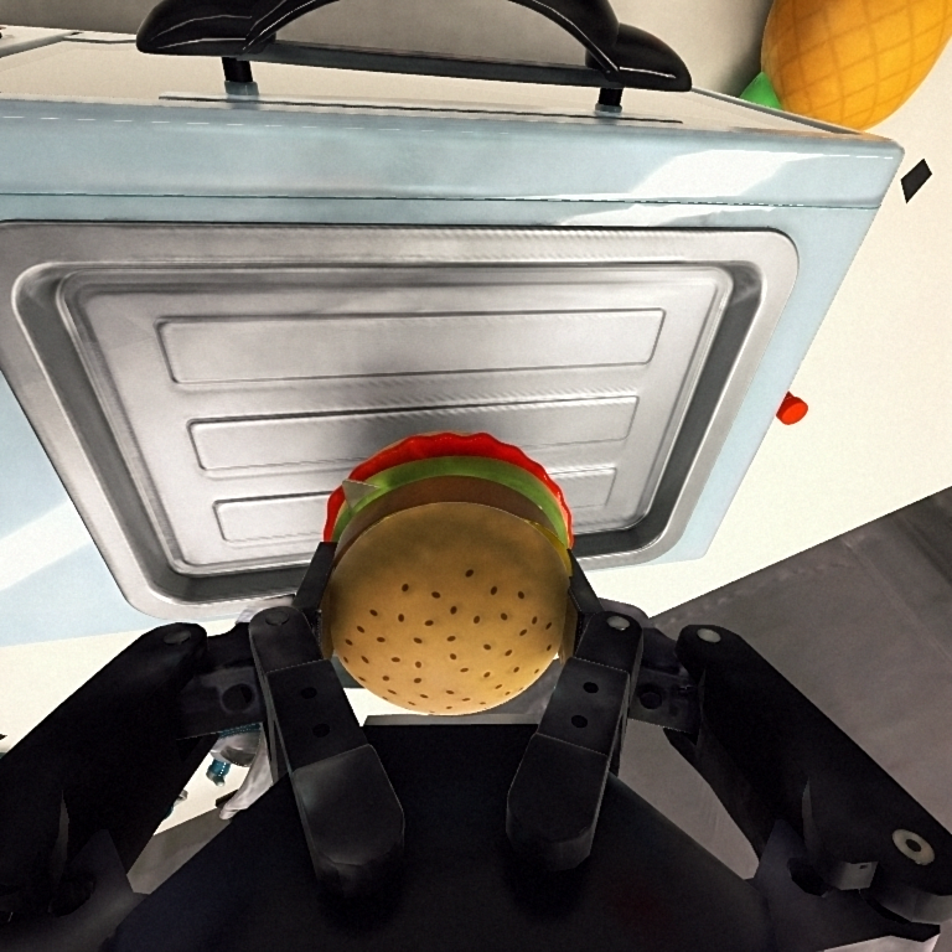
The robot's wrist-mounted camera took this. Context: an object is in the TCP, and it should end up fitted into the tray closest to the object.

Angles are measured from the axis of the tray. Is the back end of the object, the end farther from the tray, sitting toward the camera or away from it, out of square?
Toward the camera
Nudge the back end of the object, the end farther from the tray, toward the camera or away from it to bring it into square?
Away from it
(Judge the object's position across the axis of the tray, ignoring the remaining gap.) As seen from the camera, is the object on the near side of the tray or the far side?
far
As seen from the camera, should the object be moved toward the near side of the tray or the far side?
near
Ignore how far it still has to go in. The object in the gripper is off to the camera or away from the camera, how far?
Away from the camera, 14 mm.
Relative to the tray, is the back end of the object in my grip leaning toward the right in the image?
No
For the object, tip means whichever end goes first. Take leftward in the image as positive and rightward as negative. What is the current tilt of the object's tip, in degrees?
-7°
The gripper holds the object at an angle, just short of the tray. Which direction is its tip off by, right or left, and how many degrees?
Right, 7 degrees
